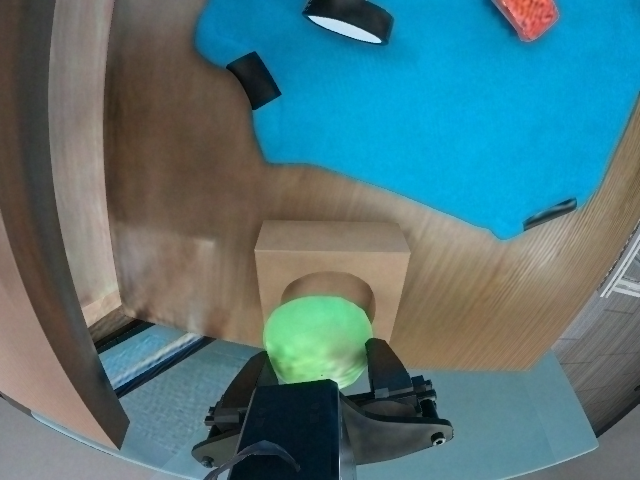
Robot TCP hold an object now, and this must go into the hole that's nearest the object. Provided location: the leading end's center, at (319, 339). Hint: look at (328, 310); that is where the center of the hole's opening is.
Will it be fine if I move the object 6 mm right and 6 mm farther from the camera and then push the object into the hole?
Not yet. Tilt the object's tail end 6 deg farther from the camera, pivoting on its leading end. Then make that move, and guide it straight in.
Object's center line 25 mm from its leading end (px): (320, 372)
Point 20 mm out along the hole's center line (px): (329, 333)
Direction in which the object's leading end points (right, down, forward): [-0.03, -0.43, 0.90]
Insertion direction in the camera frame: [0.00, -0.53, 0.85]
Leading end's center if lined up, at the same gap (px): (329, 345)
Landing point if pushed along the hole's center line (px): (319, 304)
